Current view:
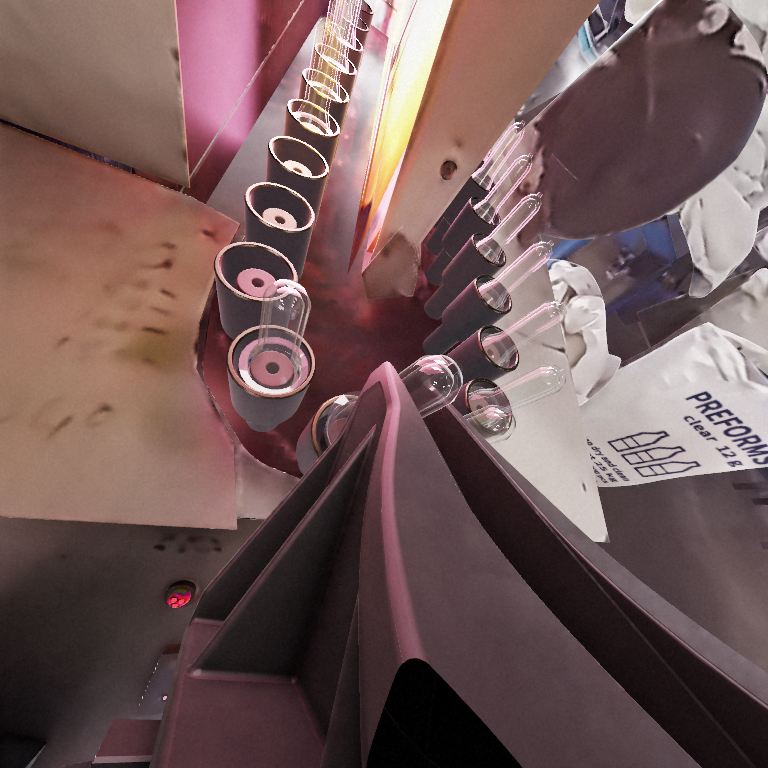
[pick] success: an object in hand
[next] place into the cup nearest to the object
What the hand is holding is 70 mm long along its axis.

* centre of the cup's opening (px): [352, 432]
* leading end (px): [350, 433]
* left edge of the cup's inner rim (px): [316, 427]
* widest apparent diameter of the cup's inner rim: 71 px
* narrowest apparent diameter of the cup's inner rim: 65 px
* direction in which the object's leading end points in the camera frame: [-0.50, 0.40, 0.77]
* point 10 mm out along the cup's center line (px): [359, 426]
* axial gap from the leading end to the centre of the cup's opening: 4 mm
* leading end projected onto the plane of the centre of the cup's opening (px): [347, 436]

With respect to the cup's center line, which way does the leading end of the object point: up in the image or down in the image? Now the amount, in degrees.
1° down

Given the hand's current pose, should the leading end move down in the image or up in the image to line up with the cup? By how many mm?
2 mm up

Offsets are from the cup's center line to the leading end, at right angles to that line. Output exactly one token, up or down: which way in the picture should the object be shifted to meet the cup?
up

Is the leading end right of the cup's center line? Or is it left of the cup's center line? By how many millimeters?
2 mm left

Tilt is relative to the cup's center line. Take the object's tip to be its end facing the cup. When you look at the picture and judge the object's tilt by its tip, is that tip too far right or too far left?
The tip is too far left.
